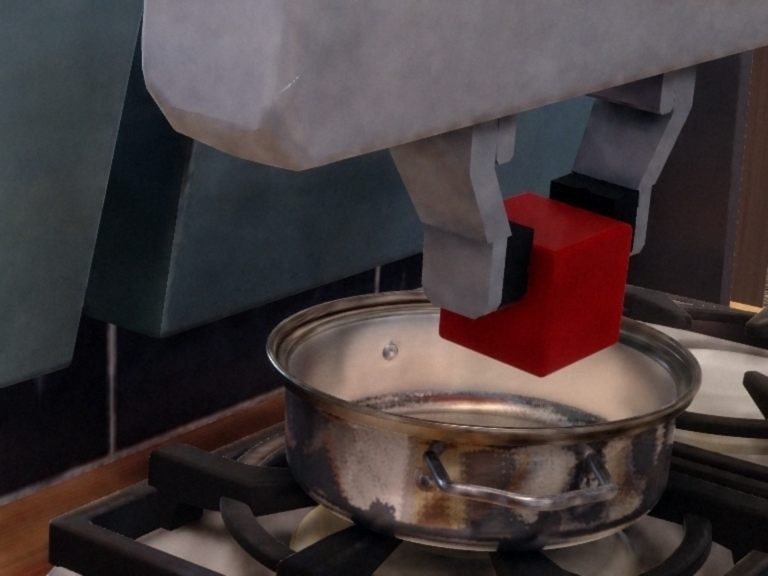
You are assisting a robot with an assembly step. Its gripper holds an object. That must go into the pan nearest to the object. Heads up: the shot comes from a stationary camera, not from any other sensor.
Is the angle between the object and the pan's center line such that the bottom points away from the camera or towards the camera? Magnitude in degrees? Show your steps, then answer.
Bottom at (528, 341)
20 mm back along its center line: (537, 258)
If it were straight, that would be at (535, 255)
The difference has a component of 2.3 px towards the camera
At about 1.15 px/mm, that's 2.3 / 1.15 = 2.0 mm
Its tail end leans asin(2.0 / 20) = 6° that way, so its bottom points away from the camera
Final answer: away, 6 degrees
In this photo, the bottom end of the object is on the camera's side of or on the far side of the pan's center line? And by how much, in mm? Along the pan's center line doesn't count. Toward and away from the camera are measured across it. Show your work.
Bottom at (528, 341), pan at (483, 351)
Gap along the axis ≈ 4.7 mm
Pushed straight in, it lands at (526, 361)
Its miss has a component of 6.7 px towards the camera
Scale that way ≈ 1.38 px/mm
Offset = 6.7 / 1.38 = 4.9 mm
Final answer: camera's side, 4.9 mm
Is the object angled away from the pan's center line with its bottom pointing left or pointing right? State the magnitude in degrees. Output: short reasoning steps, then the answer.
Bottom at (528, 341)
20 mm back along its center line: (537, 258)
If it were straight, that would be at (535, 255)
The difference has a component of 1.8 px right
At about 4.57 px/mm, that's 1.8 / 4.57 = 0.4 mm
Its tail end leans asin(0.4 / 20) = 1° that way, so its bottom points left
Final answer: left, 1 degree
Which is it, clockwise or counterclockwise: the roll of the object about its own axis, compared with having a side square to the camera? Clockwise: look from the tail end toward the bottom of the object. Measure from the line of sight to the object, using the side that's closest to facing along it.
clockwise
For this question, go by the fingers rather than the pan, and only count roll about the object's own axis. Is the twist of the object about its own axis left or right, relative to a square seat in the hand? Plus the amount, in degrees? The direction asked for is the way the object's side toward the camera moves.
0 degrees
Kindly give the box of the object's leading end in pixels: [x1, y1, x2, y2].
[434, 305, 620, 381]
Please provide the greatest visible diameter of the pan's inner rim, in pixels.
420 px
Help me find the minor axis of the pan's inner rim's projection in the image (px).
131 px
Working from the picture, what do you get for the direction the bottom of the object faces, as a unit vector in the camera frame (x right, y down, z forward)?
[-0.07, 0.93, 0.37]
